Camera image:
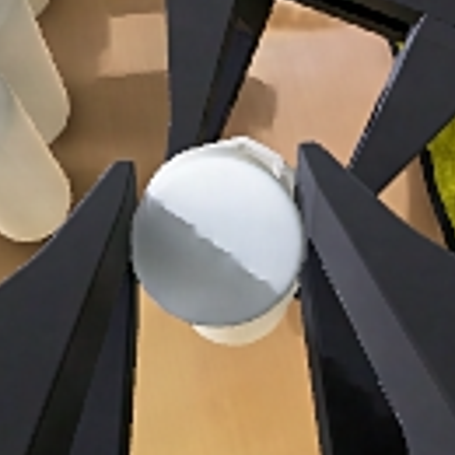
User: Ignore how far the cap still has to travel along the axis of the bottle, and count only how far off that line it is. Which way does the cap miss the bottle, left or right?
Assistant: left

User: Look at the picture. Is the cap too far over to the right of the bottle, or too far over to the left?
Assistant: left

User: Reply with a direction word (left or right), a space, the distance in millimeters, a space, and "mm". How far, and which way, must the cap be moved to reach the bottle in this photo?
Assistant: right 3.8 mm

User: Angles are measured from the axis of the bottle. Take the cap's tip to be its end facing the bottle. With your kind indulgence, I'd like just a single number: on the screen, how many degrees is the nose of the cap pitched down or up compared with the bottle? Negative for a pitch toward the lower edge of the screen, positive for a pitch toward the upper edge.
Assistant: +23°

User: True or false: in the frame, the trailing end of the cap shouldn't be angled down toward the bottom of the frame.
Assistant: True

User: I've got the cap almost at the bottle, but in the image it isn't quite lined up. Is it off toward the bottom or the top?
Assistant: bottom

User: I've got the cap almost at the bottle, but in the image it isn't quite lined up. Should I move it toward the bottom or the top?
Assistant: top

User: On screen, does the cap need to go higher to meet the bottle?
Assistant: Yes
